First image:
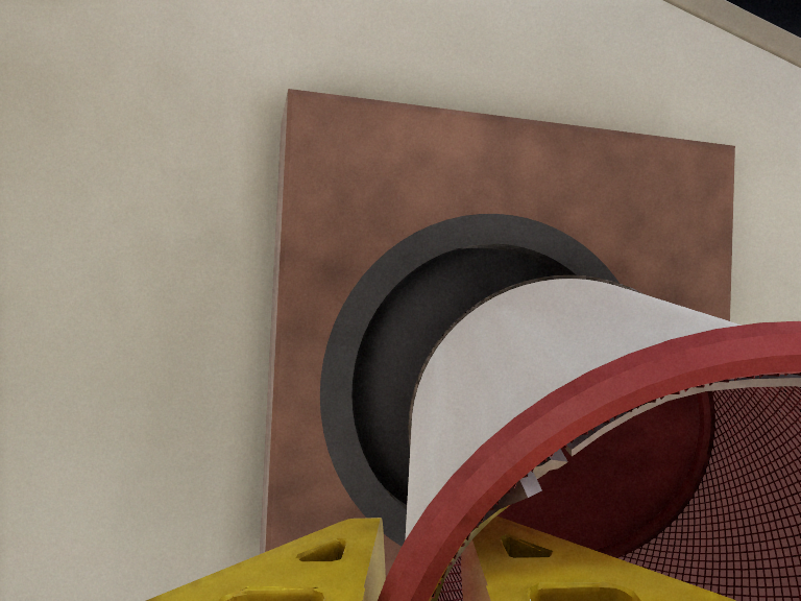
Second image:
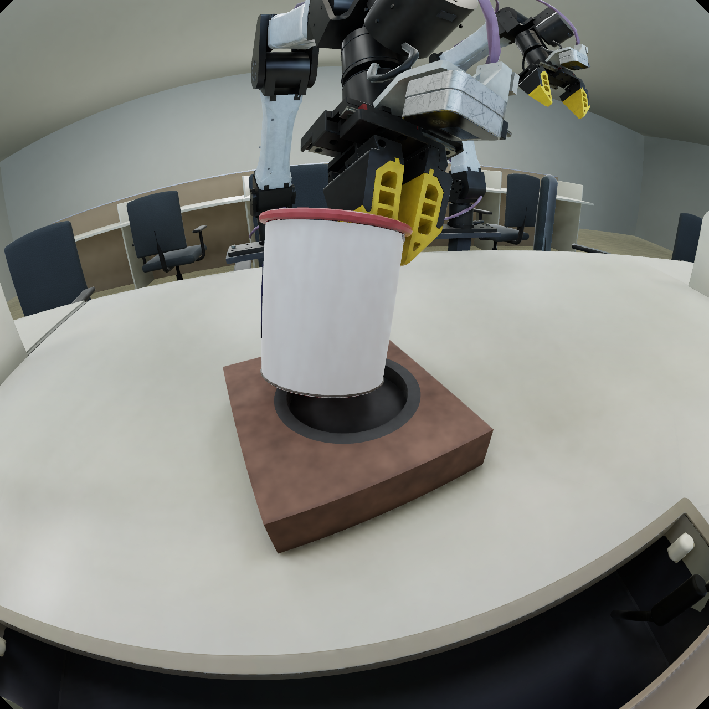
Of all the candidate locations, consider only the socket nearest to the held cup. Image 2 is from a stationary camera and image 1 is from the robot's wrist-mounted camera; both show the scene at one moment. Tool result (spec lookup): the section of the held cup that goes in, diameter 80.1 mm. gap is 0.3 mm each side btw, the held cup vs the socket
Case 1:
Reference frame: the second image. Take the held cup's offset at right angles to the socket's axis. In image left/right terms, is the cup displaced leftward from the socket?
Yes
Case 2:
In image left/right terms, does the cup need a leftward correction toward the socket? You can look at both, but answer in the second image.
No
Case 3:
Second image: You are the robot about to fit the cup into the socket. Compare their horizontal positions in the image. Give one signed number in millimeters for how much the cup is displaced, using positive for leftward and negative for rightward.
+15.2 mm
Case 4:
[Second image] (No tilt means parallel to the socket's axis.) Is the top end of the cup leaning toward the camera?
No
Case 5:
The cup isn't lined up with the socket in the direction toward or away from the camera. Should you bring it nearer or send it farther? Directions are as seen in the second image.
Nearer
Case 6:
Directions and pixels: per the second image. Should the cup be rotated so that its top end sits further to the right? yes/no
no
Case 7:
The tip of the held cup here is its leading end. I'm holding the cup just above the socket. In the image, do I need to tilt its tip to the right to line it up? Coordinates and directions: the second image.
Yes
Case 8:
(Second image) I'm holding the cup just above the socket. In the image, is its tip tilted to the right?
No
